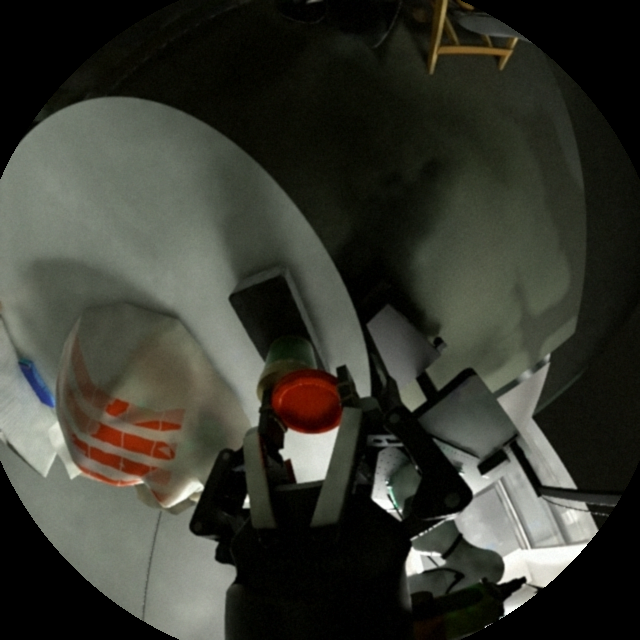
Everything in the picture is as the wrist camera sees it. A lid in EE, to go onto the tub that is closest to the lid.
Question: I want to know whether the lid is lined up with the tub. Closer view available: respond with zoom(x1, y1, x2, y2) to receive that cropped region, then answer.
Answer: zoom(190, 290, 380, 480)
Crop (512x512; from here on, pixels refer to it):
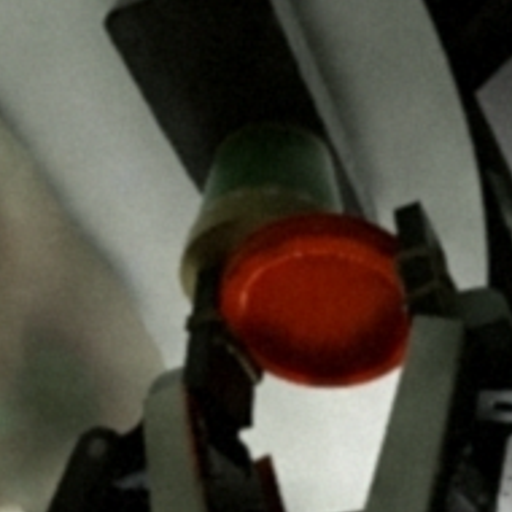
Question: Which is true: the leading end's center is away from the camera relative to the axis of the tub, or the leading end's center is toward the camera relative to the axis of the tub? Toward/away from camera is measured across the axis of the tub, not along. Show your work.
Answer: Leading end at (325, 300), tub at (268, 282)
Gap along the axis ≈ 9.8 mm
Pushed straight on, it lands at (323, 272)
Its miss has a component of 9.6 px toward the camera
Scale that way ≈ 2.67 px/mm
Offset = 9.6 / 2.67 = 3.6 mm
=> toward
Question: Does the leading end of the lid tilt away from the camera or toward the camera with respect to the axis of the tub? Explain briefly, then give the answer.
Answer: Leading end at (325, 300)
10 mm back along its center line: (322, 327)
If it were straight, that would be at (327, 332)
The difference has a component of 4.0 px toward the camera
At about 2.67 px/mm, that's 4.0 / 2.67 = 1.5 mm
Its back end leans asin(1.5 / 10) = 9° that way, so its leading end points away from the camera
=> away
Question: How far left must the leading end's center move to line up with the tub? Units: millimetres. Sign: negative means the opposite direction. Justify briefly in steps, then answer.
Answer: Leading end at (325, 300), tub at (268, 282)
Gap along the axis ≈ 9.8 mm
Pushed straight on, it lands at (323, 272)
Its miss has a component of 55.3 px right
Scale that way ≈ 3.91 px/mm
Offset = 55.3 / 3.91 = 14.1 mm
=> 14.1
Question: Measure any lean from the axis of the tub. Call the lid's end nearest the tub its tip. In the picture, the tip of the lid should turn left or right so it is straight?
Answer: left
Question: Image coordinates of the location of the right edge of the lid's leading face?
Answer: (431, 304)
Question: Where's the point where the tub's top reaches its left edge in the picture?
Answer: (178, 281)
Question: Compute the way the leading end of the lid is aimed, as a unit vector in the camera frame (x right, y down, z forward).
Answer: [0.03, -0.34, 0.94]
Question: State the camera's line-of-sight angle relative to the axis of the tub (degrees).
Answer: 47 degrees
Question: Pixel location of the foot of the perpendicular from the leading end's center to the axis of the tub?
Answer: (267, 310)
